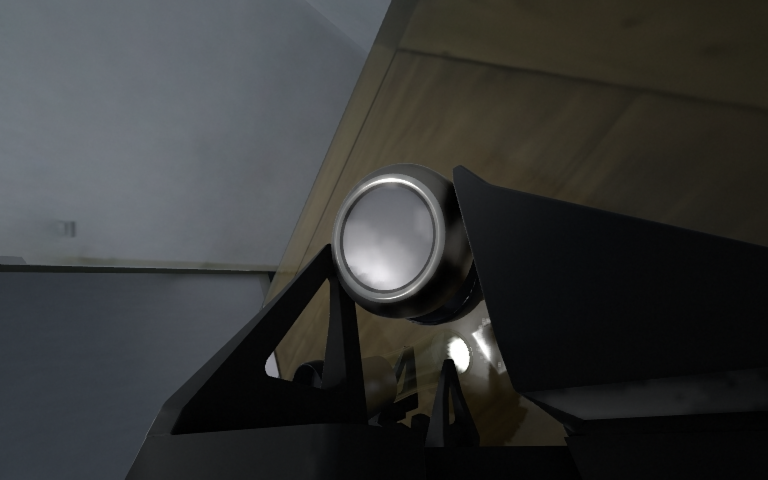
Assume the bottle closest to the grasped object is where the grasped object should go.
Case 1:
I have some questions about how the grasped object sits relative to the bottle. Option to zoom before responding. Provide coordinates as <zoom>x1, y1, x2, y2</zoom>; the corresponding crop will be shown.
<zoom>280, 80, 550, 350</zoom>
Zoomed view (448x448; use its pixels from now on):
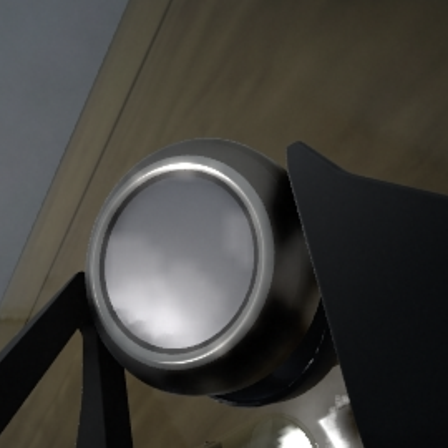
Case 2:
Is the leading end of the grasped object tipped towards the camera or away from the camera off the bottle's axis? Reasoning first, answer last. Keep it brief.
Leading end at x=195, y=266
10 mm back along its center line: x=175, y=261
If it were straight, that would be at x=167, y=261
The difference has a component of 7.1 px towards the camera
At about 2.84 px/mm, that's 7.1 / 2.84 = 2.5 mm
Its rear end leans asin(2.5 / 10) = 14° that way, so its leading end points away from the camera
Answer: away
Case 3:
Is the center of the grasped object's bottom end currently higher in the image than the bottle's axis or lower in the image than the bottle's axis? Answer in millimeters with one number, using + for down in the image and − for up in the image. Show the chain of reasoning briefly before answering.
Leading end at x=195, y=266, bottle at x=231, y=296
Gap along the axis ≈ 14.3 mm
Pushed straight on, it lands at x=229, y=271
Its miss has a component of 24.4 px up in the image
Scale that way ≈ 3.55 px/mm
Offset = 24.4 / 3.55 = 6.9 mm
Answer: -6.9
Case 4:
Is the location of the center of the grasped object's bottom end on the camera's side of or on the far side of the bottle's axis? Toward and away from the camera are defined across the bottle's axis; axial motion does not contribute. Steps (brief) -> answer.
Leading end at x=195, y=266, bottle at x=231, y=296
Gap along the axis ≈ 14.3 mm
Pushed straight on, it lands at x=229, y=271
Its miss has a component of 4.6 px away from the camera
Scale that way ≈ 2.82 px/mm
Offset = 4.6 / 2.82 = 1.6 mm
Answer: far side
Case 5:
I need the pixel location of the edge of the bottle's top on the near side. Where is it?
x=336, y=313
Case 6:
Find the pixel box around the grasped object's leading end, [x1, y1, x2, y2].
[101, 145, 325, 394]
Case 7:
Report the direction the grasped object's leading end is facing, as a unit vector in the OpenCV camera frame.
[0.52, 0.12, 0.84]
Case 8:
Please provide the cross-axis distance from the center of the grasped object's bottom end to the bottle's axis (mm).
7.1 mm
